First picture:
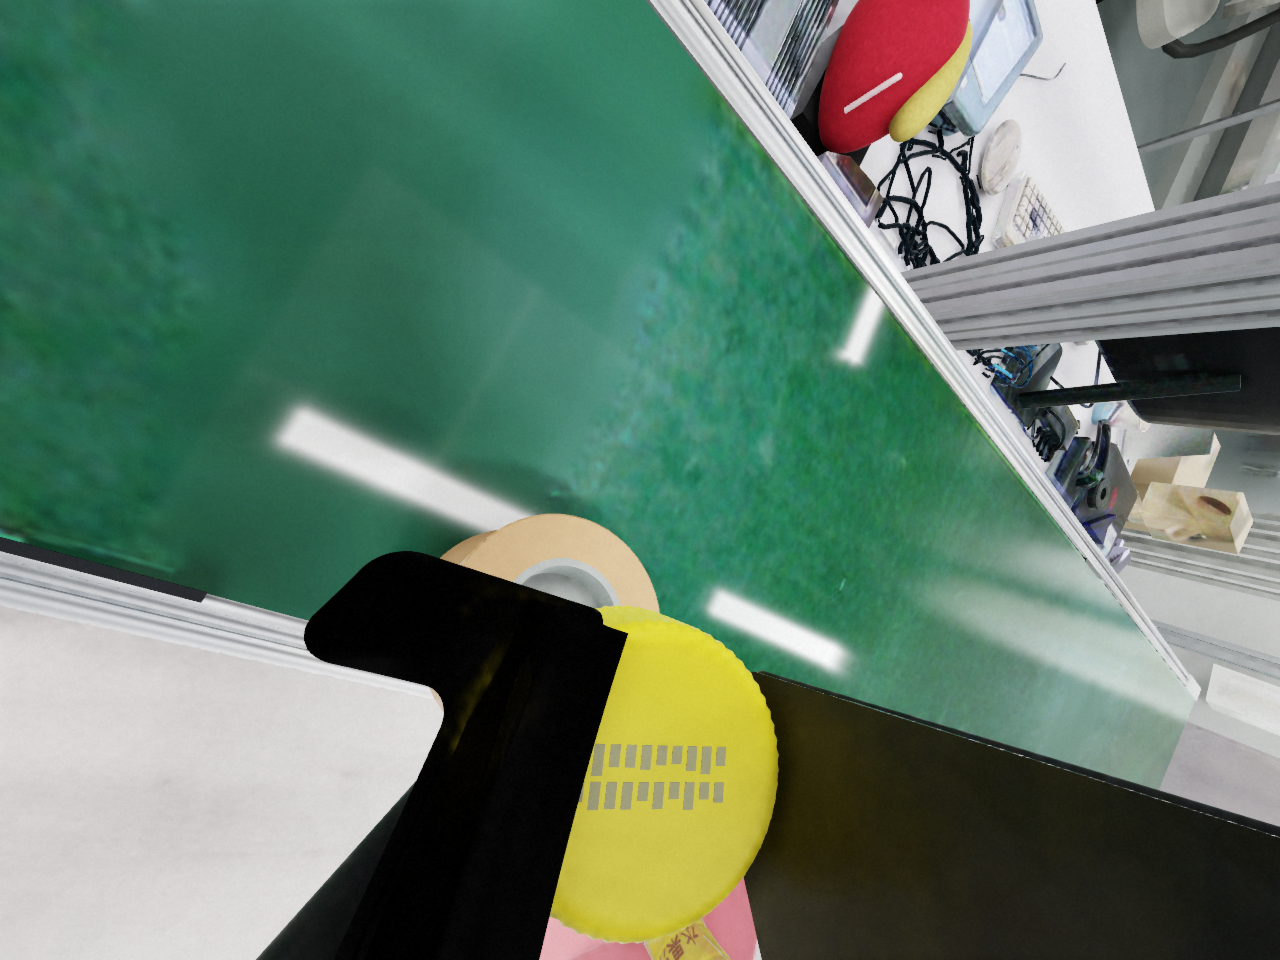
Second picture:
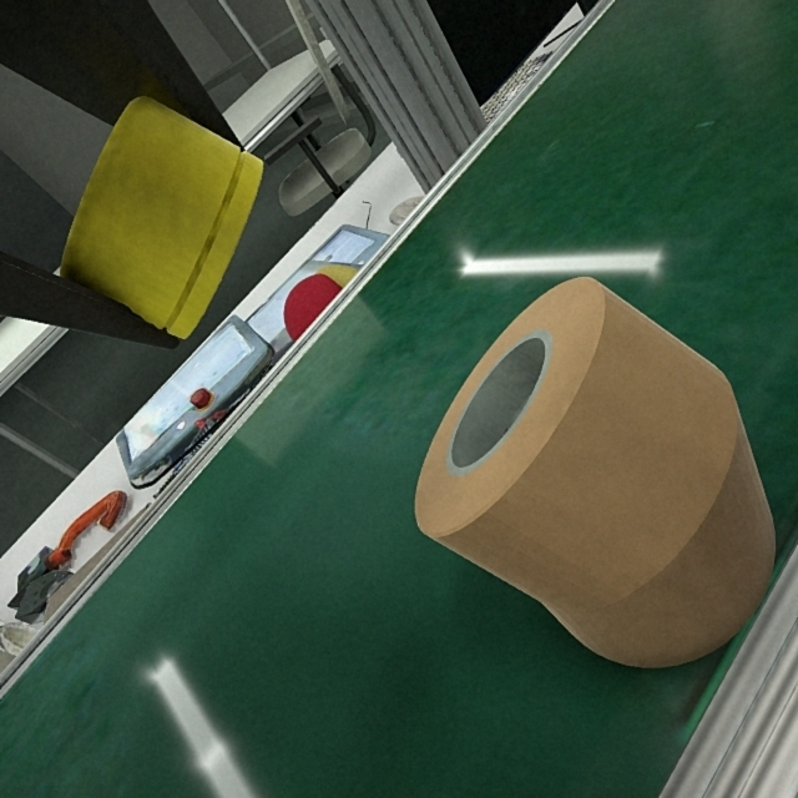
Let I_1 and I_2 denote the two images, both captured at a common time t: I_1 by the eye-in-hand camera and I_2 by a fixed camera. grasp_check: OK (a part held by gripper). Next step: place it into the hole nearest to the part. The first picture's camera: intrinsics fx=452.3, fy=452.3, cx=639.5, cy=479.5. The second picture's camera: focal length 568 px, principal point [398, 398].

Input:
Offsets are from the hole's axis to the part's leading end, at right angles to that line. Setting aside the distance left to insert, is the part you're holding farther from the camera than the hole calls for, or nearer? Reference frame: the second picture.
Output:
Nearer

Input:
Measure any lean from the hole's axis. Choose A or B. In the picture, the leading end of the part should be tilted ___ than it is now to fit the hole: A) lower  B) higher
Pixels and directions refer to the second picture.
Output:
A

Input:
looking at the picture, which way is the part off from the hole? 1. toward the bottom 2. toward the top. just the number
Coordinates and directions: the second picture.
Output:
1

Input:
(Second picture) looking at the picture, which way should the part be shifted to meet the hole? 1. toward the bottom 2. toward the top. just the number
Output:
2

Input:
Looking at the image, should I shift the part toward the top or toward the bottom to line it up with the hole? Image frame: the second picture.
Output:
Shift it toward the top of the image.

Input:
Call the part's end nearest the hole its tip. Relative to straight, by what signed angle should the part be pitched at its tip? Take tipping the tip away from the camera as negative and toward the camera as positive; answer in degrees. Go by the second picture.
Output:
+17.9°
